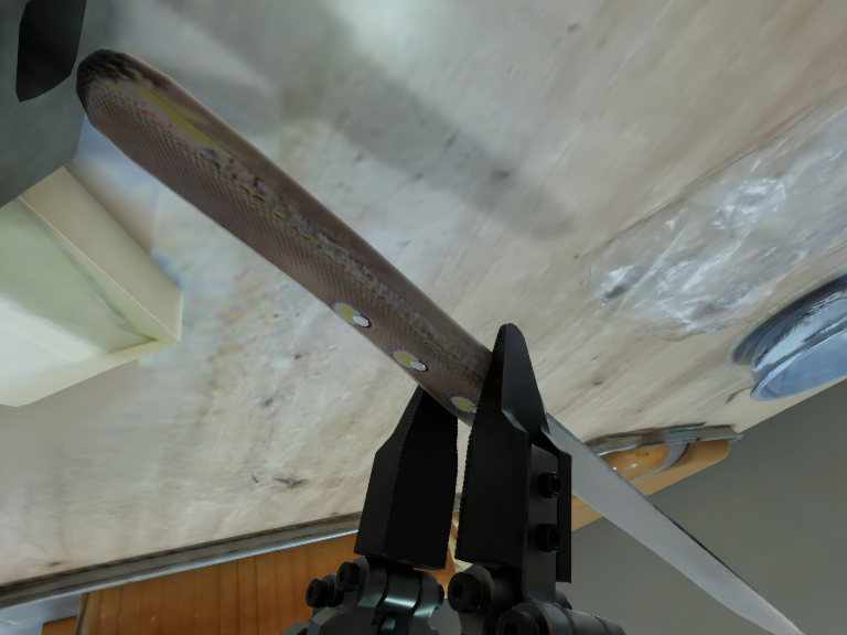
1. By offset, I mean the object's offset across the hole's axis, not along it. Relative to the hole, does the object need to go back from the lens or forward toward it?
Forward toward the lens, 4 mm.
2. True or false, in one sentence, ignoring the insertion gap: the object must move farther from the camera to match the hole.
False, it must not move farther from the camera.
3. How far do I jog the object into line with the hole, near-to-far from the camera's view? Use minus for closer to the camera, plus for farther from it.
-4 mm
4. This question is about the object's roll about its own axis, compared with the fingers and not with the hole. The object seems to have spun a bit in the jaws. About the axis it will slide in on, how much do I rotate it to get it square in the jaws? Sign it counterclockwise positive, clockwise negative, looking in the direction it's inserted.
-6°
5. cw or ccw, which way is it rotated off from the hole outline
ccw
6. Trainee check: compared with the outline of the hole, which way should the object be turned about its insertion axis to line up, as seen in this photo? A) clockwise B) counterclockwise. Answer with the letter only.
A
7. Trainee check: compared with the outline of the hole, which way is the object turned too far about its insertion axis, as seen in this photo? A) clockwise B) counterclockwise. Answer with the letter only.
B
